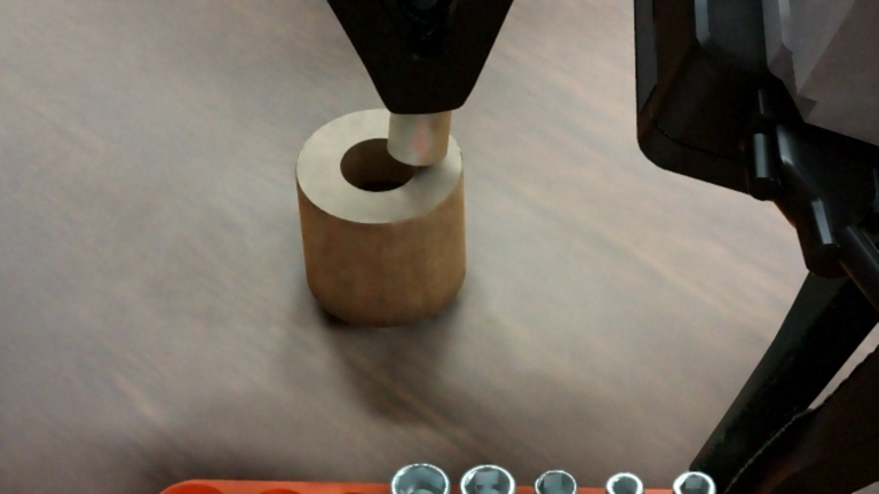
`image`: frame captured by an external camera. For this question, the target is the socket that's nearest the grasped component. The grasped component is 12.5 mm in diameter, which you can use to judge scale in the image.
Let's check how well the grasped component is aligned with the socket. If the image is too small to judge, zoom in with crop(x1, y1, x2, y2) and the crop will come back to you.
crop(310, 40, 540, 270)
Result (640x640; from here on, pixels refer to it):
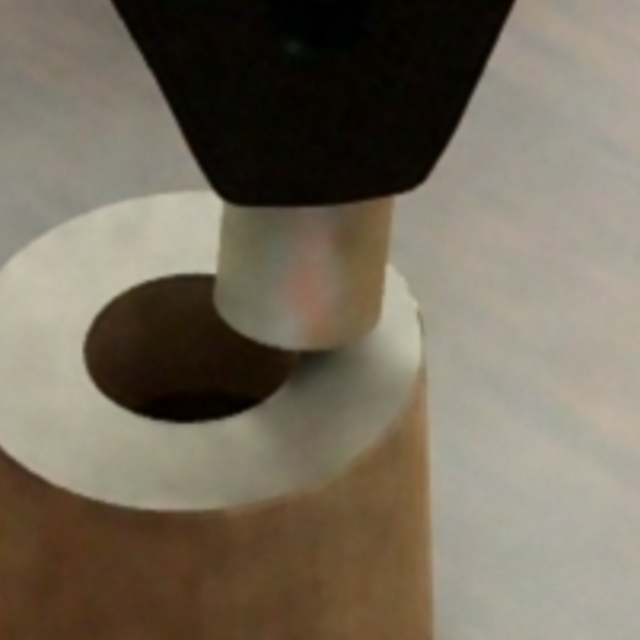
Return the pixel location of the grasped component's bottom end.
(297, 310)
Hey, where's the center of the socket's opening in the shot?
(191, 347)
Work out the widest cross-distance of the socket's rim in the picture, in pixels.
217
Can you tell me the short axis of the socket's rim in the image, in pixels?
150
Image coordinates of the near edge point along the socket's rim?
(195, 423)
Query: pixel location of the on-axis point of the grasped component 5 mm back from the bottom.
(303, 252)
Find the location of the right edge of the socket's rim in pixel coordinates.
(300, 340)
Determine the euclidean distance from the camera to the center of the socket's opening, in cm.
44.4 cm
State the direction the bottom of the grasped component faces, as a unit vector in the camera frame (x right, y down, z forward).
[-0.10, 0.83, 0.55]
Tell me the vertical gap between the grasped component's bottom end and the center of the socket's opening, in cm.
0.33
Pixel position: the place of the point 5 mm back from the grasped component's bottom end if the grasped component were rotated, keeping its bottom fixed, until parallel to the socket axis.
(294, 261)
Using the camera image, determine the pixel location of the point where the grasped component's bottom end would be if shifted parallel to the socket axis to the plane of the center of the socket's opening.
(298, 342)
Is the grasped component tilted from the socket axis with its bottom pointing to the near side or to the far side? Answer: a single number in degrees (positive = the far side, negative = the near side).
-12.5
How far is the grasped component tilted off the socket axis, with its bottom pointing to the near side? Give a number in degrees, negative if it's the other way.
12.5
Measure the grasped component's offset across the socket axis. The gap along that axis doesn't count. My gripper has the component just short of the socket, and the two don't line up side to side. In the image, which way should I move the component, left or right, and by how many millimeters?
Left, 7.9 mm
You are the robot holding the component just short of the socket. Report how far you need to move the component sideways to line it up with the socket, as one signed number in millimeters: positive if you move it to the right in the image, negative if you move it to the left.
-7.9 mm
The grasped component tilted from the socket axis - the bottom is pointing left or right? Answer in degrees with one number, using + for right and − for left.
-7.8
